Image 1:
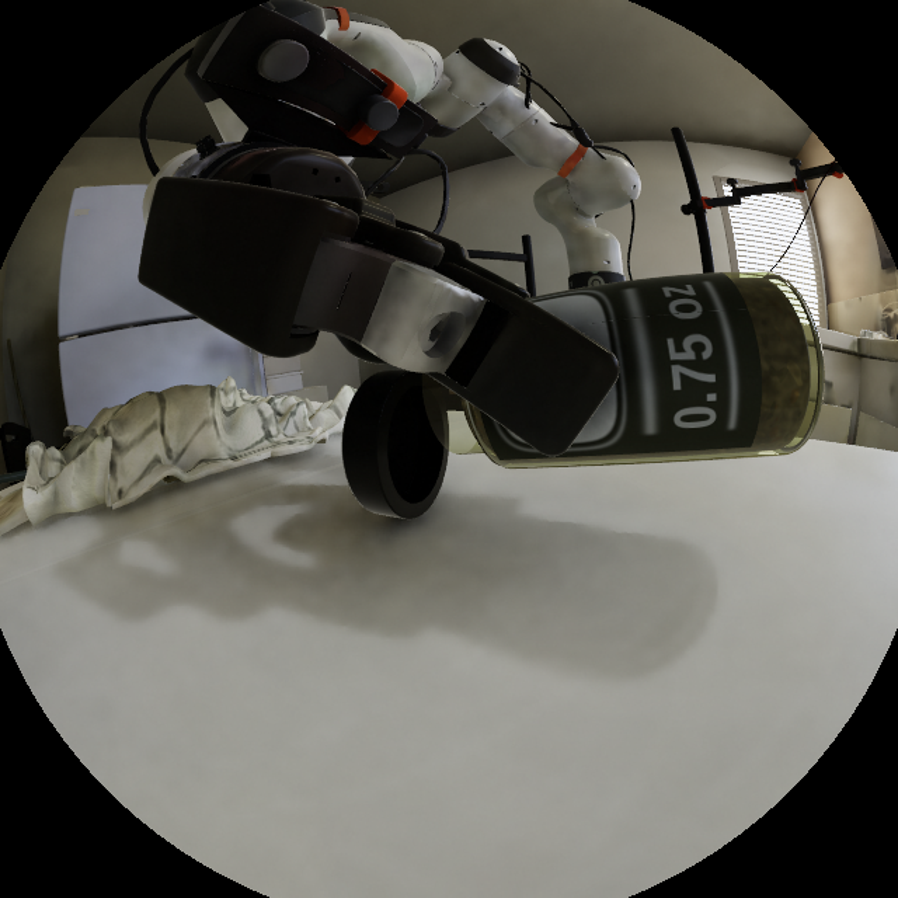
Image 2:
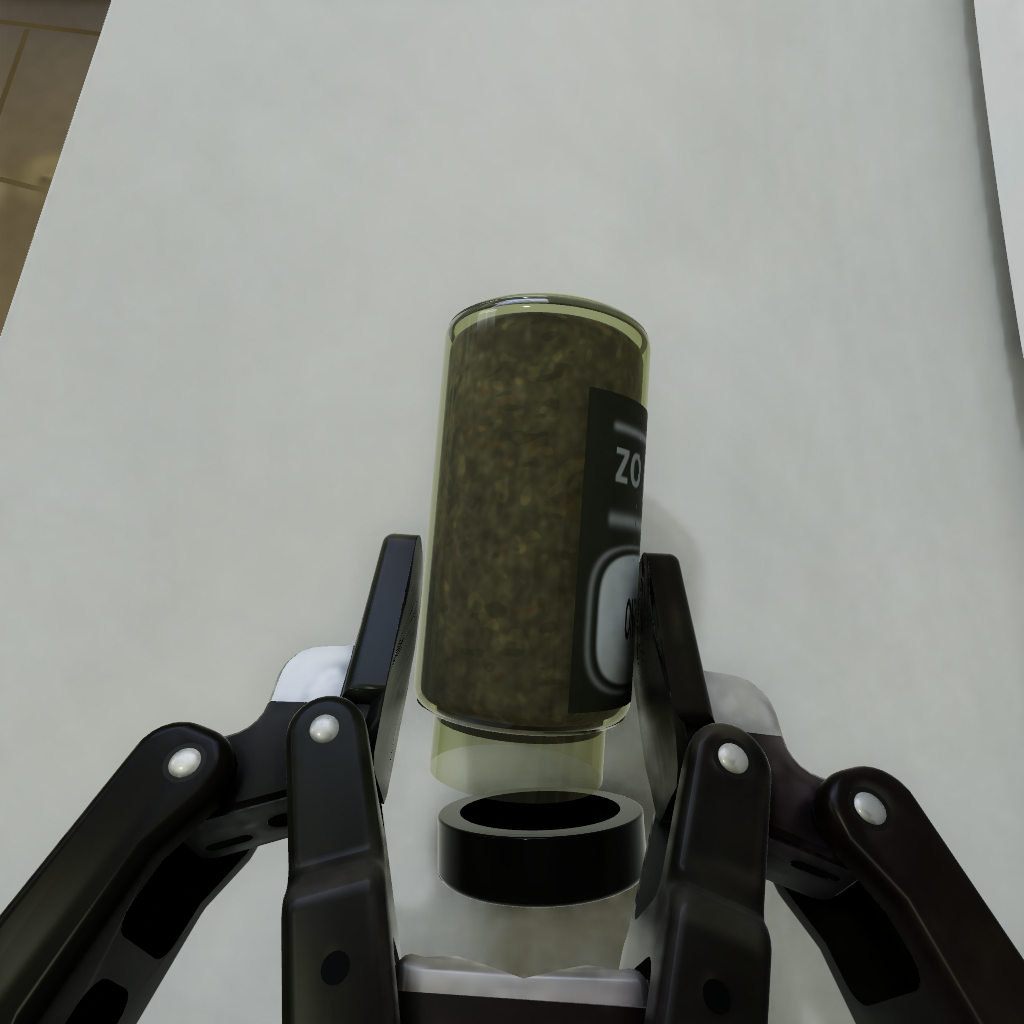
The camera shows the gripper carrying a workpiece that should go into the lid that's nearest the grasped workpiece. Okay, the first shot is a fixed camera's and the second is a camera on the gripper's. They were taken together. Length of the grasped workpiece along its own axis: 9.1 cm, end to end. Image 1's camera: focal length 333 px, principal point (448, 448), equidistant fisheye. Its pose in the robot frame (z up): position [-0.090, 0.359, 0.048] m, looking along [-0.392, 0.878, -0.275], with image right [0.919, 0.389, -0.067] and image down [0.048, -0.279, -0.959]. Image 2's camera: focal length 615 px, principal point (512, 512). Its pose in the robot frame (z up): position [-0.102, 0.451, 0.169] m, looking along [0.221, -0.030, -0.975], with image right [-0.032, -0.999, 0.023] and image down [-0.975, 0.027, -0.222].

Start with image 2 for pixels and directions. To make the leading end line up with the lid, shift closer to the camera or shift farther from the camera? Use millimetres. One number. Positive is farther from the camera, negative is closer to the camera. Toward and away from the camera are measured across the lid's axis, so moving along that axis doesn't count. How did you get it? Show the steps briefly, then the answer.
Image 2: leading end at (515, 770), lid at (539, 808)
Image 1: leading end at (457, 394), lid at (420, 444)
Let g be the gap along the axis, d the offset away from image 2's camera, and s the offset to the right in image 2
s ≈ -4.8 mm
In image 2 it looks 7.0 mm out along the axis: 0.98 g + 0.22 d = 7.0
In image 1 it looks -15.0 mm across the axis (down is positive): 0.97 d + 0.25 s = -15.0
Solving: g = 10.3 mm, d = -14.2 mm
Final answer: 14.2
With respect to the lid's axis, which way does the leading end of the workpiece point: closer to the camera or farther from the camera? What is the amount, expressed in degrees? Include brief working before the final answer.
If it were straight, the workpiece would be seen about 80° from end-on
It's seen about 72° from end-on
Its back end leans 80 - 72 = 8° closer to the camera, so its leading end points farther from the camera
Final answer: Farther, 8°
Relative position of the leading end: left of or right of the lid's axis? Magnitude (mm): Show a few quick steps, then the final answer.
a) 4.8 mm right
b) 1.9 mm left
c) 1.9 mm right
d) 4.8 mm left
Leading end at (515, 770), lid at (539, 808)
Gap along the axis ≈ 10.4 mm
Pushed straight in, it lands at (517, 826)
Its miss has a component of 22.8 px left
Scale that way ≈ 4.8 px/mm
Offset = 22.8 / 4.8 = 4.8 mm
Final answer: d
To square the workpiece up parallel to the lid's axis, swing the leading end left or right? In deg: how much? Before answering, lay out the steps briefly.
Leading end at (515, 770)
50 mm back along its center line: (533, 522)
If it were straight, that would be at (507, 526)
The difference has a component of 26.0 px right
At about 4.68 px/mm, that's 26.0 / 4.68 = 5.6 mm
Its back end leans asin(5.6 / 50) = 6° that way, so its leading end points left
Final answer: Right, 6°
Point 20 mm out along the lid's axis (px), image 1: (485, 448)
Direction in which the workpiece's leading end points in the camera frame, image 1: [-0.86, 0.05, 0.52]
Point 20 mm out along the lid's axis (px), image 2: (535, 712)
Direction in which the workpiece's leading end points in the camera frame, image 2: [-0.08, 0.99, -0.09]
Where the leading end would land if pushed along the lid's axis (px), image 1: (424, 394)
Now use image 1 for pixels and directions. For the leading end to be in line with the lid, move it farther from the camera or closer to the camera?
Closer
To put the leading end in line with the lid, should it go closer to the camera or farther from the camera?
Closer
